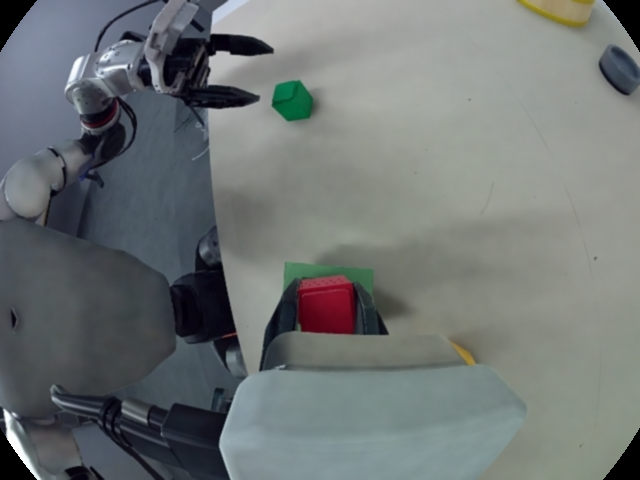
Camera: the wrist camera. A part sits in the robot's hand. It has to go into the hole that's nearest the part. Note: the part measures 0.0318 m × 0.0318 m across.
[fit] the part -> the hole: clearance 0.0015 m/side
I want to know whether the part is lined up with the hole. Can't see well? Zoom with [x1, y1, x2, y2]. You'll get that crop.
[270, 230, 370, 330]
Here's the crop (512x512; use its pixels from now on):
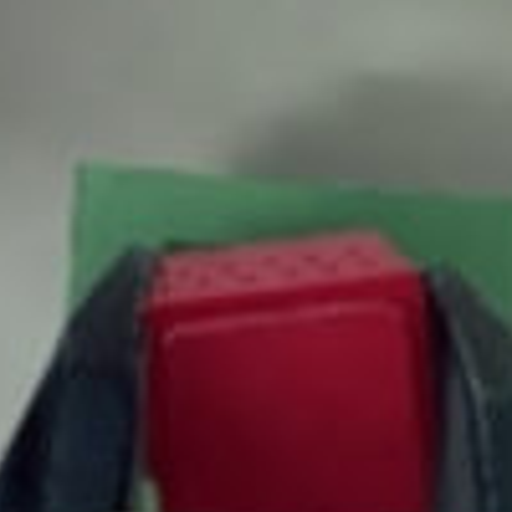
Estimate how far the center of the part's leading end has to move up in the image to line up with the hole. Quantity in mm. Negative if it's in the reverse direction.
-2
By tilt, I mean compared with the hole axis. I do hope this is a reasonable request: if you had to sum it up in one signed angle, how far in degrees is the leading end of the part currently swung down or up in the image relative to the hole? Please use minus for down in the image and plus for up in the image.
+12°
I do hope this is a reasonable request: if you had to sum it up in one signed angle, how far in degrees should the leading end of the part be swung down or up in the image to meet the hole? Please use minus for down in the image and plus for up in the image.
-12°
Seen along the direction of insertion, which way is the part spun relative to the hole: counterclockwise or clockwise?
It's spun counterclockwise.
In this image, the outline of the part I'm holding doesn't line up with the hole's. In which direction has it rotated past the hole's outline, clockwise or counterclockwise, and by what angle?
Counterclockwise, 12°.
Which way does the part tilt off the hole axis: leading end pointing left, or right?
right
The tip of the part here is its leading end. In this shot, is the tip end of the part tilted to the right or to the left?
It's tilted to the right.
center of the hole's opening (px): (275, 370)
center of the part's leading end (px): (275, 356)
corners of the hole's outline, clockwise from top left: (162, 239), (402, 258), (386, 497), (143, 482)
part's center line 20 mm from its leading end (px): (283, 391)
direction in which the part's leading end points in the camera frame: [-0.04, 0.02, 1.00]
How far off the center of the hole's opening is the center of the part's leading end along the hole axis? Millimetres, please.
Unclear when looking along the axis: probably 0 to 10 mm. A look from the side would help.
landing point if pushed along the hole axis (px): (271, 356)
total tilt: 13°
